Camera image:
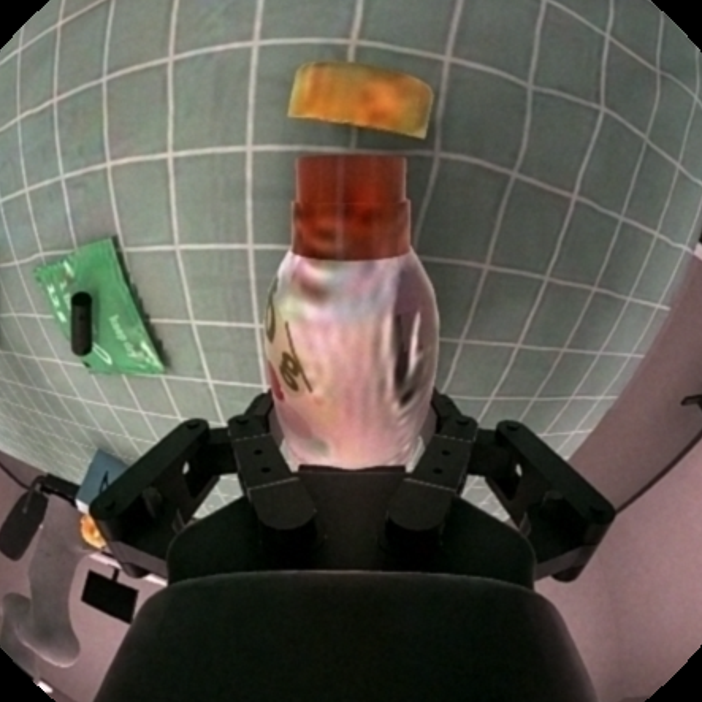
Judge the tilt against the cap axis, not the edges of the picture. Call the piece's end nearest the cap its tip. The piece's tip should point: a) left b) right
b

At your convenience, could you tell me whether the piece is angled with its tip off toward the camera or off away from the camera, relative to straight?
Away
